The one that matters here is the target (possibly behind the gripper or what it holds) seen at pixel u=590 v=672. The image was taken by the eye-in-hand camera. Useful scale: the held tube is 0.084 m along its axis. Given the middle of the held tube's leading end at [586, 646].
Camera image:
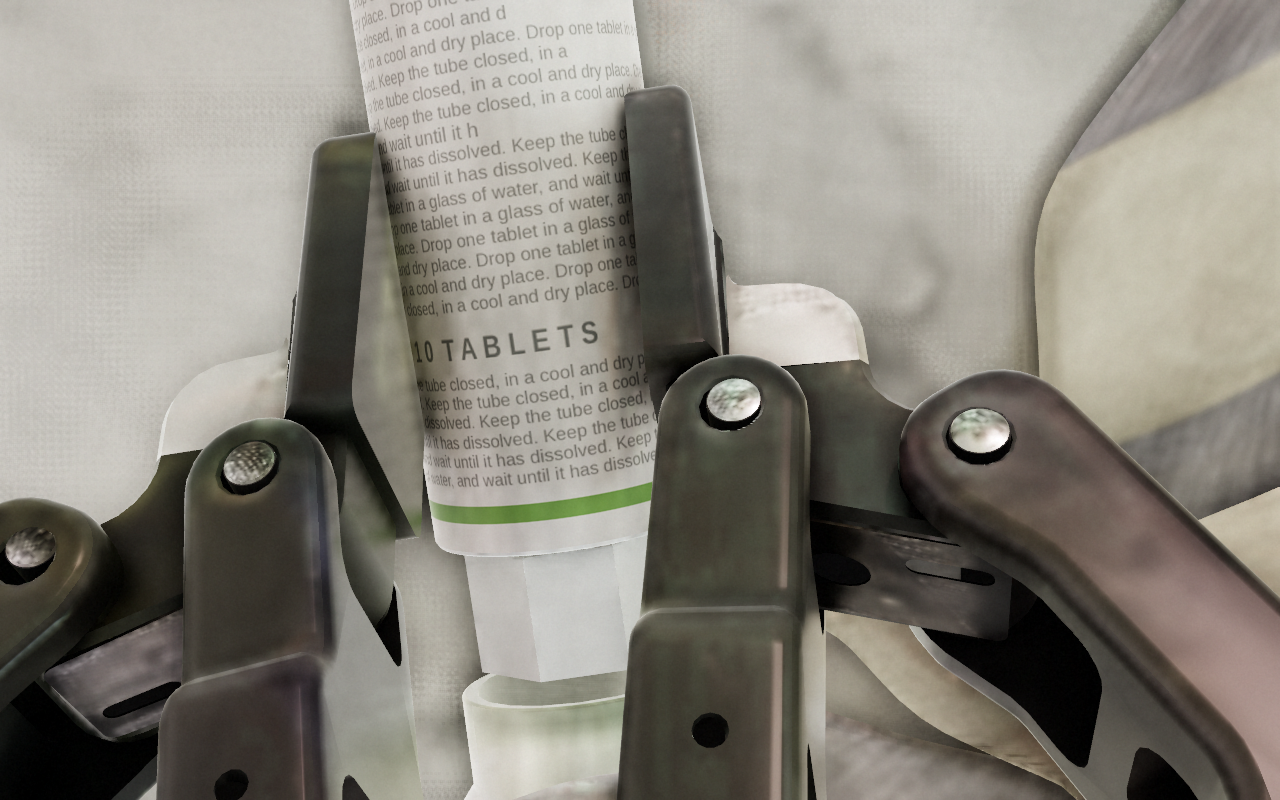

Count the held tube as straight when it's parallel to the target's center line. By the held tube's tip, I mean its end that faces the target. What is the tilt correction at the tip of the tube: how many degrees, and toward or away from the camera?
5° toward the camera
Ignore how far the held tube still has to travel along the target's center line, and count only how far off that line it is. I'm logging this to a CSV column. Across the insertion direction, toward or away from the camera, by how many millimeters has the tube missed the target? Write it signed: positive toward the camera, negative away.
2.4
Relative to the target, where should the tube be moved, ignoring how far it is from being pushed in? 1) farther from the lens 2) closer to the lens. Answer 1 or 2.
1
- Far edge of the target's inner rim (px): [587, 649]
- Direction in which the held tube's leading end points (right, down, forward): [0.14, 0.98, 0.13]
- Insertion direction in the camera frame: [0.14, 0.99, 0.05]
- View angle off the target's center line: 77 deg
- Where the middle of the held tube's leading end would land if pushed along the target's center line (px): [590, 677]
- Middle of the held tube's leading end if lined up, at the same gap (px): [586, 641]
